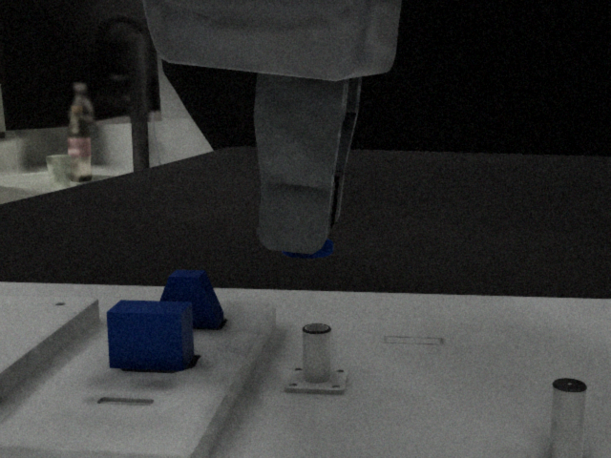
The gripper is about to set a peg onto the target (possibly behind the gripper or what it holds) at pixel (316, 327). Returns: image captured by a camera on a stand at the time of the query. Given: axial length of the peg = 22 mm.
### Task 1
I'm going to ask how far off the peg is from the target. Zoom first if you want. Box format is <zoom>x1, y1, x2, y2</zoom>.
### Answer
<zoom>240, 220, 370, 350</zoom>
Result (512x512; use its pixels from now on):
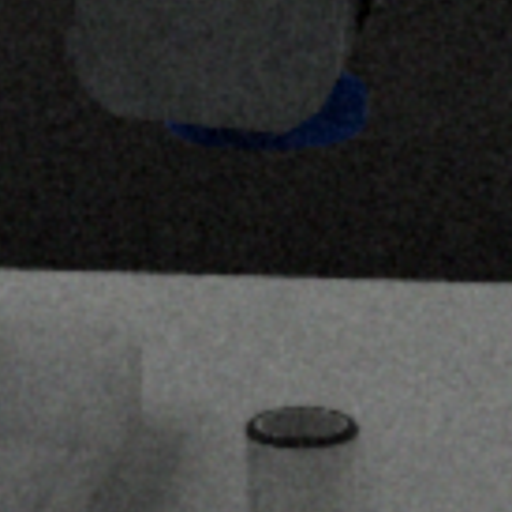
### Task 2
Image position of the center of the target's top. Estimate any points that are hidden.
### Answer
(301, 423)
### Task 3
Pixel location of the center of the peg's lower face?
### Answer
(266, 128)
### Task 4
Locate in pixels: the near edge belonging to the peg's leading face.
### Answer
(266, 151)
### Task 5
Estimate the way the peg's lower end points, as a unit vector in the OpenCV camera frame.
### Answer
[0.00, 0.98, 0.19]
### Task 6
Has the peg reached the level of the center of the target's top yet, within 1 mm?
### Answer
no
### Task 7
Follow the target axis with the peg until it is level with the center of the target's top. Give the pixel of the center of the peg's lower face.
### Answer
(267, 430)
